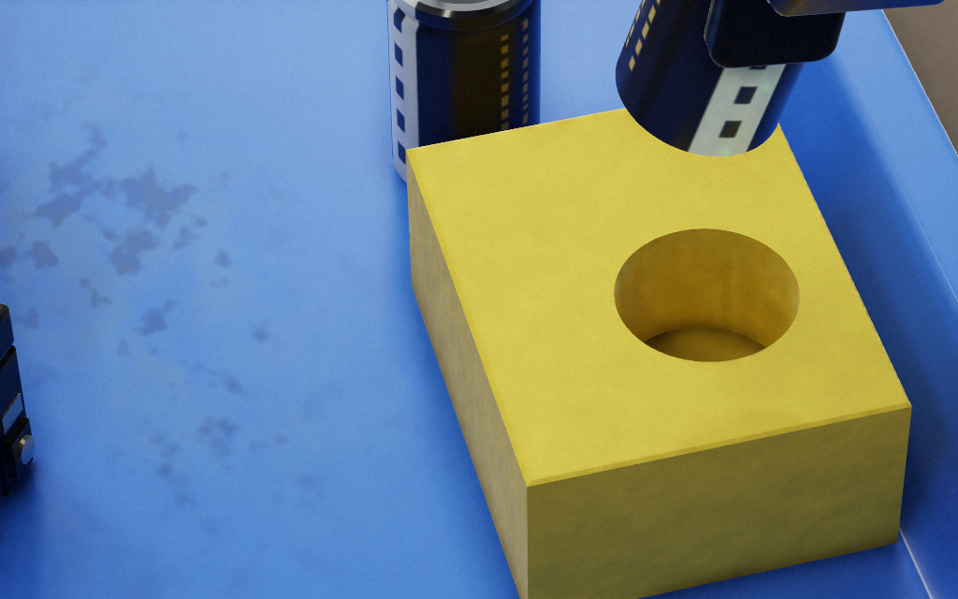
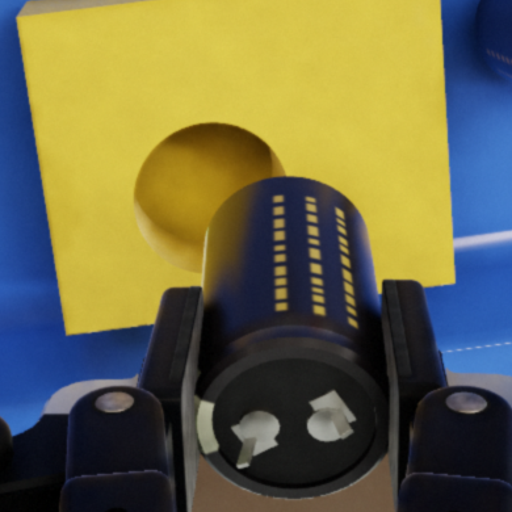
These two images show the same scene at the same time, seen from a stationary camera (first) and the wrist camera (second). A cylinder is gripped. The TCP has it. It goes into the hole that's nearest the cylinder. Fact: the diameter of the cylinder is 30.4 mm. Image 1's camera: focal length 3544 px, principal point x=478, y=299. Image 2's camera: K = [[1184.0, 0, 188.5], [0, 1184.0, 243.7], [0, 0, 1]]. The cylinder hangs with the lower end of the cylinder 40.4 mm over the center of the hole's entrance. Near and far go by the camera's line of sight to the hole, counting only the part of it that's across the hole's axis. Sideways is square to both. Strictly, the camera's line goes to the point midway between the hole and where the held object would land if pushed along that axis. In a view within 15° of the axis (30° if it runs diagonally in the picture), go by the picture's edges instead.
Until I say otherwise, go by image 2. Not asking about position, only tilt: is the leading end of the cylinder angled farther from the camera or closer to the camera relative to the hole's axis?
Closer

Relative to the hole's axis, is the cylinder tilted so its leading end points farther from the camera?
No

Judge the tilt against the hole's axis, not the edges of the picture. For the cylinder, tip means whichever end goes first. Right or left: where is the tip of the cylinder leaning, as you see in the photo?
right

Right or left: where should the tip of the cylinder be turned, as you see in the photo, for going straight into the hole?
left
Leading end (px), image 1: x=696, y=94
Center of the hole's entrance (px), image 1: x=706, y=294
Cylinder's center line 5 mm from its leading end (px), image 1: x=704, y=75
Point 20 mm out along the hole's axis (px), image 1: x=710, y=216
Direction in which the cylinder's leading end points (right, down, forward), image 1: [-0.24, 0.61, 0.76]
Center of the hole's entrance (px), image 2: x=211, y=199
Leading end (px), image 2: x=286, y=247
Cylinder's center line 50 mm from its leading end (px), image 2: x=293, y=417
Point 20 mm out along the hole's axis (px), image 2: x=220, y=224
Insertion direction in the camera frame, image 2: [-0.07, -0.28, 0.96]
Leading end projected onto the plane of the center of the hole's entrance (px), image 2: x=259, y=193
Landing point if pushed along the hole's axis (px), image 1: x=690, y=255
